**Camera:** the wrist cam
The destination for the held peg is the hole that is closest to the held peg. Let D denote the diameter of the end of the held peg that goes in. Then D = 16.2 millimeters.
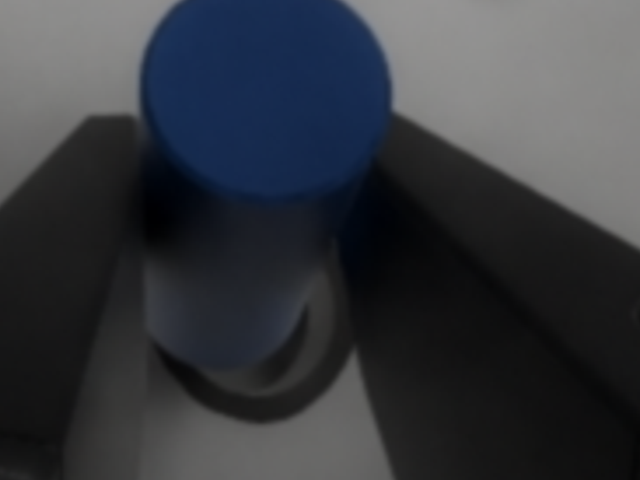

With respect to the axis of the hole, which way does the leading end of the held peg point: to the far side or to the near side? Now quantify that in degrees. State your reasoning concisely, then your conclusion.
Leading end at [218, 285]
30 mm back along its center line: [241, 181]
If it were straight, that would be at [334, 256]
The difference has a component of 67.0 px to the near side
At about 12.37 px/mm, that's 67.0 / 12.37 = 5.4 mm
Its back end leans asin(5.4 / 30) = 10° that way, so its leading end points to the far side
=> 10° to the far side

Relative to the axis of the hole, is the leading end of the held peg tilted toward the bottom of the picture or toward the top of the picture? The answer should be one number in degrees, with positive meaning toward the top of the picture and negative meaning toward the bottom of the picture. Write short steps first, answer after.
Leading end at [218, 285]
30 mm back along its center line: [241, 181]
If it were straight, that would be at [334, 256]
The difference has a component of 92.1 px toward the top of the picture
At about 13.47 px/mm, that's 92.1 / 13.47 = 6.8 mm
Its back end leans asin(6.8 / 30) = 13° that way, so its leading end points toward the bottom of the picture
=> -13

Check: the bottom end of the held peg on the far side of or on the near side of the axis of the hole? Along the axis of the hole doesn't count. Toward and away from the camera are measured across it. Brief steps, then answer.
Leading end at [218, 285], hole at [254, 305]
Gap along the axis ≈ 4.2 mm
Pushed straight in, it lands at [205, 288]
Its miss has a component of 44.1 px to the near side
Scale that way ≈ 9.65 px/mm
Offset = 44.1 / 9.65 = 4.6 mm
=> Near side

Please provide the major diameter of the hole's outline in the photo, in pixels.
180

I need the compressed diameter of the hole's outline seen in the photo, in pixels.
162

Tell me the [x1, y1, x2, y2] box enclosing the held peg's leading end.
[133, 203, 303, 371]

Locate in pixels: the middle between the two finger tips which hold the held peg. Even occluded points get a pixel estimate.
[218, 173]

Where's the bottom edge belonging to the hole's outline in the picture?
[275, 394]

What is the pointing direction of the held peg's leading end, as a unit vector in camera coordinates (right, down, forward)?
[0.01, 0.47, 0.88]

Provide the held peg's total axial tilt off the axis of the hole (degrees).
17
